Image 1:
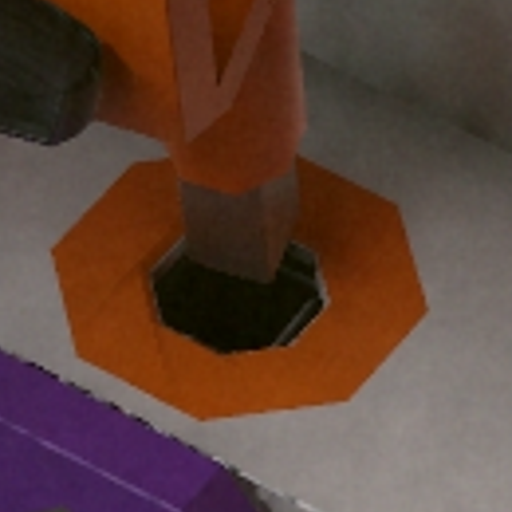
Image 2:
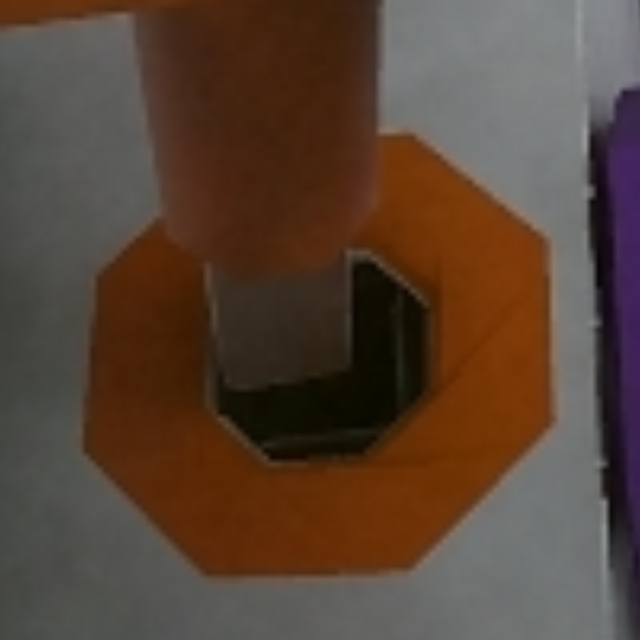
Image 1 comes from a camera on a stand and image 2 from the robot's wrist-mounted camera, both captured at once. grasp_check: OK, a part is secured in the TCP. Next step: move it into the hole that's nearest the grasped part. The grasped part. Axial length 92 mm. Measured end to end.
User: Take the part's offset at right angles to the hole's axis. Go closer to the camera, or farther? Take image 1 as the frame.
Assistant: Closer.
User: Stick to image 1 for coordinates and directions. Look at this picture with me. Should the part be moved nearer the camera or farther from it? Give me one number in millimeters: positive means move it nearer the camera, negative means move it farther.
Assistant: +1.5 mm
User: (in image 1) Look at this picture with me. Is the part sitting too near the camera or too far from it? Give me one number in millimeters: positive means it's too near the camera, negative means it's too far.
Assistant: -1.5 mm
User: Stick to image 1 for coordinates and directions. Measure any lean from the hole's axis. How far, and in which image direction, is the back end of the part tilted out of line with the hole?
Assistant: 4° to the left
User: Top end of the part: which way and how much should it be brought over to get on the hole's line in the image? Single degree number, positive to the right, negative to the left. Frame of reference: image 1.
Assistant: 4°
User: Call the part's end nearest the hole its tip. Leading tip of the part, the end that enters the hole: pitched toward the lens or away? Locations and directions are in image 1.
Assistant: Away
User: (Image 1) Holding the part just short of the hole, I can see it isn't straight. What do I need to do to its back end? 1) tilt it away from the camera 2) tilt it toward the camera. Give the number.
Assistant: 1
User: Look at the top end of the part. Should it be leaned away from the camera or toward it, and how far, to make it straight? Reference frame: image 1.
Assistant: Away from the camera, 15 degrees
